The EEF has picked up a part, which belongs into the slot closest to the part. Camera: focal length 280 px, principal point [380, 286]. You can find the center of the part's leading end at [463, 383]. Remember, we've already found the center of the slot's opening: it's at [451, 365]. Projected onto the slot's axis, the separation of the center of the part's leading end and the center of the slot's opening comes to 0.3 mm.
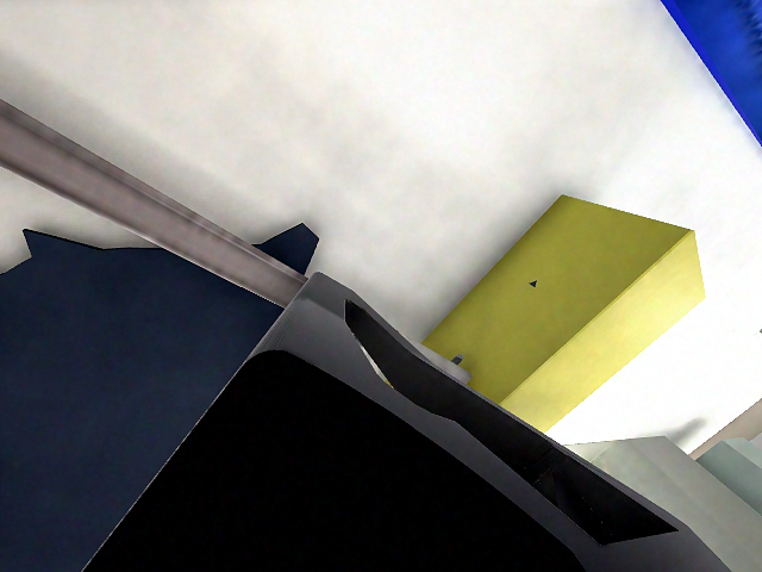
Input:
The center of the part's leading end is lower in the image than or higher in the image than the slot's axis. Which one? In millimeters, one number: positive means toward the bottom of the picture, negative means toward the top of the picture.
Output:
4.6

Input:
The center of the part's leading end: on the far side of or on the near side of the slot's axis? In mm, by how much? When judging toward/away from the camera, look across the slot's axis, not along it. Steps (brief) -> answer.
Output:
Leading end at [463, 383], slot at [451, 365]
Gap along the axis ≈ 0.3 mm
Pushed straight in, it lands at [463, 383]
Its miss has a component of 18.4 px to the near side
Scale that way ≈ 2.0 px/mm
Offset = 18.4 / 2.0 = 9.2 mm
So: Near side, 9.2 mm

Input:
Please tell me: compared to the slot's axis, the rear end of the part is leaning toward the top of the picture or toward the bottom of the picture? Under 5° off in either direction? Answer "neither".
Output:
neither

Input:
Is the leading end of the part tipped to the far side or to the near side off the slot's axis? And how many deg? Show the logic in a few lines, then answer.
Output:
If it were straight, the part would be seen about 34° from end-on
It's seen about 38° from end-on
Its rear end leans 38 - 34 = 4° to the far side, so its leading end points to the near side
So: Near side, 4°

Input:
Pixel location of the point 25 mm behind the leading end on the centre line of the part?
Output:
[424, 362]

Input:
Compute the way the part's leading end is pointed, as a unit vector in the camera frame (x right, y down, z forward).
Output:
[0.73, 0.49, 0.49]

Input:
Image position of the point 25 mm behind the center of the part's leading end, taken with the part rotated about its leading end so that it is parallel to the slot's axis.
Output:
[426, 365]

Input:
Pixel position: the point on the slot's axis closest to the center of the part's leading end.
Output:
[451, 365]
